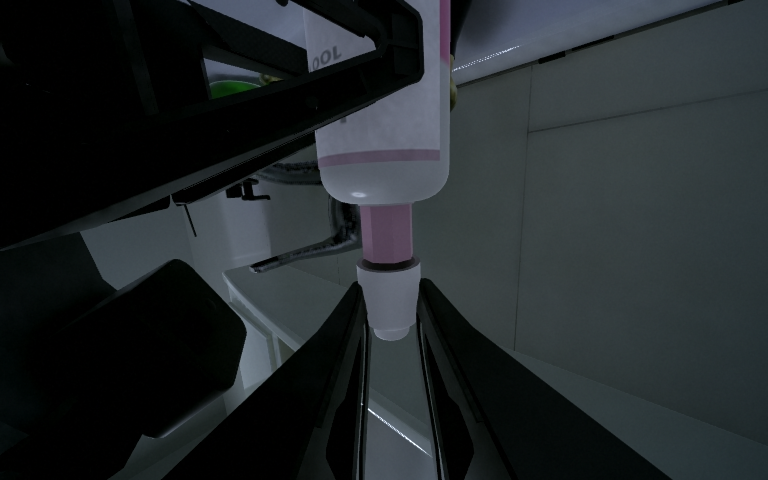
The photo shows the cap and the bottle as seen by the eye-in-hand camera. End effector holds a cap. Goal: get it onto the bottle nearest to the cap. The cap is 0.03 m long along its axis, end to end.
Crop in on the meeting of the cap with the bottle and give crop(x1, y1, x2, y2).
crop(320, 220, 460, 360)
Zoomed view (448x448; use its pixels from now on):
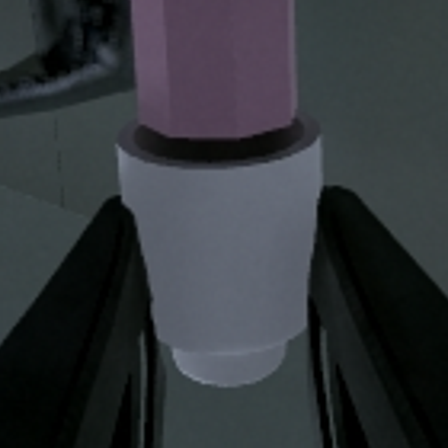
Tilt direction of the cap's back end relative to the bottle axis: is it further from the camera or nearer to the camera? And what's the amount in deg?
2.3° further
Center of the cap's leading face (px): (218, 130)
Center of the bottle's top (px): (219, 115)
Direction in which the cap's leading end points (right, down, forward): [-0.05, -0.97, -0.25]
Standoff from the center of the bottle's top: 1.8 mm
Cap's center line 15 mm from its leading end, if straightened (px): (224, 250)
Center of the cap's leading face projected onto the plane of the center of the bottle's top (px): (217, 115)
